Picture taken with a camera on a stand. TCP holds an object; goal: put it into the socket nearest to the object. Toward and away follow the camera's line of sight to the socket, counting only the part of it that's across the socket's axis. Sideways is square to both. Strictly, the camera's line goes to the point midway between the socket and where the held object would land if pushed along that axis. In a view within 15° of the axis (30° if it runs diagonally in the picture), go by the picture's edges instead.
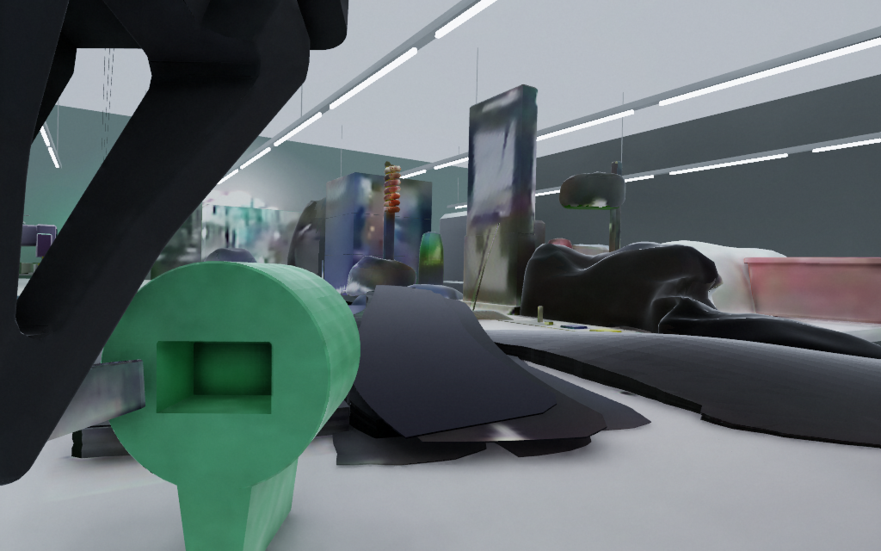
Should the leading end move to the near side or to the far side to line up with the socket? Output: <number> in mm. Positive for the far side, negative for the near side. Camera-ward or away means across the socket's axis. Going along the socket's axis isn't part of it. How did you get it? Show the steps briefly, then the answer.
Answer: Leading end at (119, 383), socket at (213, 377)
Gap along the axis ≈ 7.6 mm
Pushed straight in, it lands at (143, 375)
Its miss has a component of 65.3 px to the far side
Scale that way ≈ 5.17 px/mm
Offset = 65.3 / 5.17 = 12.6 mm
So: -12.6
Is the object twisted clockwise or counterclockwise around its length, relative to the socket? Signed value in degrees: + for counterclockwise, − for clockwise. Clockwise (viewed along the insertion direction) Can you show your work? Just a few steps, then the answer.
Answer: Across its leading end, its midline runs from (118, 361) to (120, 406)
Matched to the socket, that would run from (120, 361) to (117, 406)
So it's rolled about 6° counterclockwise
So: 6
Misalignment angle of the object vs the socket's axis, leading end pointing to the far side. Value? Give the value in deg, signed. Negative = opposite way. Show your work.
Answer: Leading end at (119, 383)
10 mm back along its center line: (82, 391)
If it were straight, that would be at (81, 396)
The difference has a component of 2.9 px to the near side
At about 6.22 px/mm, that's 2.9 / 6.22 = 0.5 mm
Its rear end leans asin(0.5 / 10) = 3° that way, so its leading end points to the far side
So: 3
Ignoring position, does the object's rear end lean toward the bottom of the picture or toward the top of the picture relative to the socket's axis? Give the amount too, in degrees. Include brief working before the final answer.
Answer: Leading end at (119, 383)
10 mm back along its center line: (82, 391)
If it were straight, that would be at (81, 396)
The difference has a component of 4.8 px toward the top of the picture
At about 6.25 px/mm, that's 4.8 / 6.25 = 0.8 mm
Its rear end leans asin(0.8 / 10) = 5° that way, so its leading end points toward the bottom of the picture
So: up, 5°
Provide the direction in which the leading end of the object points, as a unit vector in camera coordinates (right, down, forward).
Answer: [-0.01, 0.08, 1.00]
